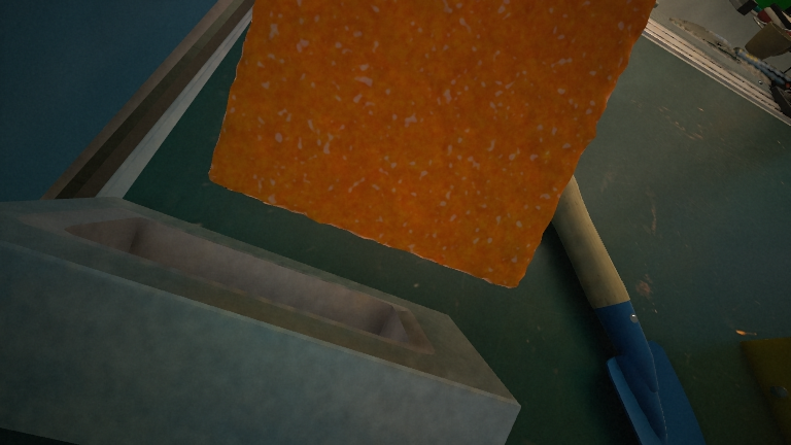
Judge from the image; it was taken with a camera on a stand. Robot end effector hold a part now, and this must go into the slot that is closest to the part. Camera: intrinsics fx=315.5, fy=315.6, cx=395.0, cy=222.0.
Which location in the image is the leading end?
(370, 232)

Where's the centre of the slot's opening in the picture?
(265, 276)

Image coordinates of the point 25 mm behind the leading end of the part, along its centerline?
(410, 130)

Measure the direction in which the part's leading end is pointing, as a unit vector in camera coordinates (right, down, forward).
[-0.37, 0.92, 0.17]

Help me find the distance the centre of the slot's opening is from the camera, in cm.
8.2 cm

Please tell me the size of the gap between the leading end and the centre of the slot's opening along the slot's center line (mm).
19

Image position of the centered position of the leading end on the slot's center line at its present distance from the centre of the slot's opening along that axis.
(296, 201)

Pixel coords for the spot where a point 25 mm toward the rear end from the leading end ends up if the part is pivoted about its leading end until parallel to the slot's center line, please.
(411, 133)

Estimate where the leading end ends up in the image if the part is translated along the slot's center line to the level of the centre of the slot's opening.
(340, 306)

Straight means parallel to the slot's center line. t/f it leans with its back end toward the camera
true

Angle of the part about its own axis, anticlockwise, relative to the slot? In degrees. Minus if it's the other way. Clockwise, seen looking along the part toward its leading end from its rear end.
-2
